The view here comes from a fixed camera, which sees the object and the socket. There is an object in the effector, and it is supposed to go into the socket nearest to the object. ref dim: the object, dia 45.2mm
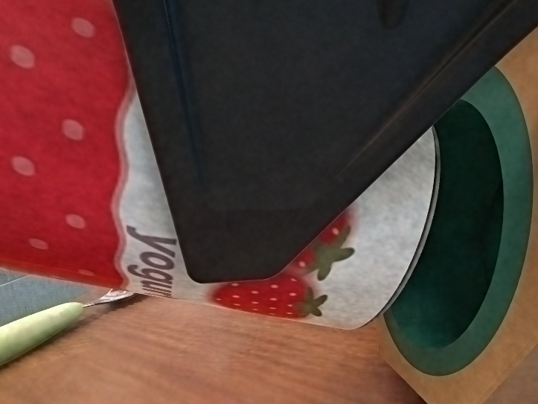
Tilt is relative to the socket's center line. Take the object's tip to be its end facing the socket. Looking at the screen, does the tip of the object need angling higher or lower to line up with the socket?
Higher
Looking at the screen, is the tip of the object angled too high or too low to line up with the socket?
Too low
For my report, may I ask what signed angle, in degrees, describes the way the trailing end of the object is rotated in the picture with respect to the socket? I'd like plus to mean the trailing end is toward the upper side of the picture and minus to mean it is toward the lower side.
+15°
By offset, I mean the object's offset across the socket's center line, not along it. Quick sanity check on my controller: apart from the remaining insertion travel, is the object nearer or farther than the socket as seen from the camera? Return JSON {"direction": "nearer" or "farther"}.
{"direction": "farther"}
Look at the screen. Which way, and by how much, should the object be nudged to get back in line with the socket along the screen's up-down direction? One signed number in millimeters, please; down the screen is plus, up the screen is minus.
+1.9 mm
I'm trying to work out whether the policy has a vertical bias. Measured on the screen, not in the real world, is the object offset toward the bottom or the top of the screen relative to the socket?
Top
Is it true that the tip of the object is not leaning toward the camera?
Yes
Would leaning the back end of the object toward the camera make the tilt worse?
Yes
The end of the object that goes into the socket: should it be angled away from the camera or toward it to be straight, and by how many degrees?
Toward the camera, 7°
